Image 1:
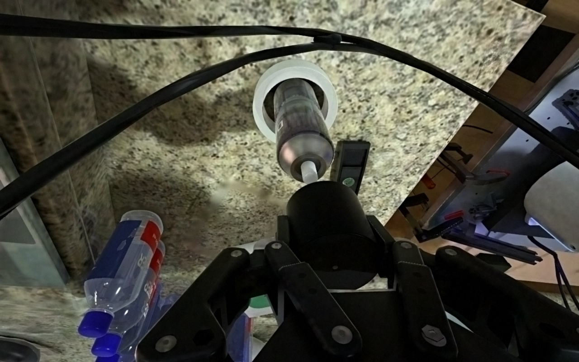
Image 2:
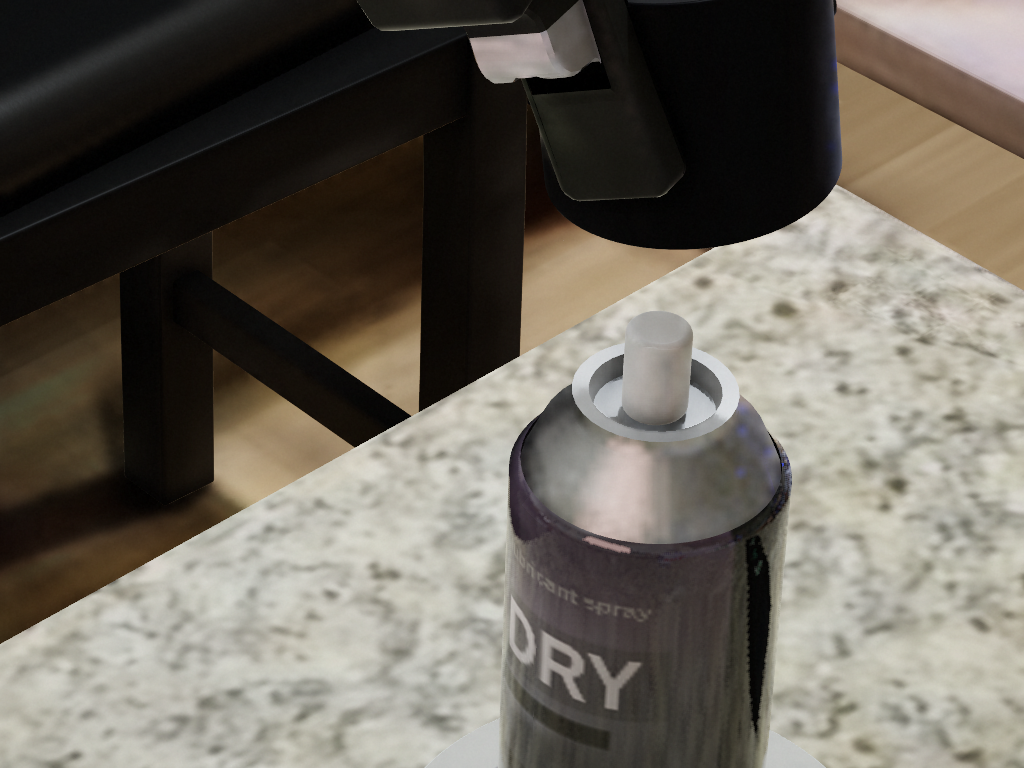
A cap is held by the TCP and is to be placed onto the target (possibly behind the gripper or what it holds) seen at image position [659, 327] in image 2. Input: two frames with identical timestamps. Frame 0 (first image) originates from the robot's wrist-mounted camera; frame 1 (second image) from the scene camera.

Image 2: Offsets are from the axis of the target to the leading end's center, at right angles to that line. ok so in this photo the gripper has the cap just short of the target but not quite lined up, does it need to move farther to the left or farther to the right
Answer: farther to the left
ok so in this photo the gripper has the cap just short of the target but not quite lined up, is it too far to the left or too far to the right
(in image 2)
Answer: too far to the right
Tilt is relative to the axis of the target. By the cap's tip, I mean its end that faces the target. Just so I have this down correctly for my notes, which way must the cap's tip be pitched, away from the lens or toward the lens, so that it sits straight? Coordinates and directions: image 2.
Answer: Away
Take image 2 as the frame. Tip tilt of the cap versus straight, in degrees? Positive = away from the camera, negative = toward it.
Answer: -2°
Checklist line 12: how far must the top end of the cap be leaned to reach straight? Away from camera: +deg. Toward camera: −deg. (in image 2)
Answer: -2°
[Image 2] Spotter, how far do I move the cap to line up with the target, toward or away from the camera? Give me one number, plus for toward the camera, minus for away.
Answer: +2.9 mm
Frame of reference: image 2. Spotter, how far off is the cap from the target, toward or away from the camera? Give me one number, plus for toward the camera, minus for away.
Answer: -2.9 mm
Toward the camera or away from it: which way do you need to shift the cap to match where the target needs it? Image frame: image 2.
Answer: Toward
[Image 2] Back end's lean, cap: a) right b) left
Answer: b
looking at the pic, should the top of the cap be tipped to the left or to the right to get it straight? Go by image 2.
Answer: right
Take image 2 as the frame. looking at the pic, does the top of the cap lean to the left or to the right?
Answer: left
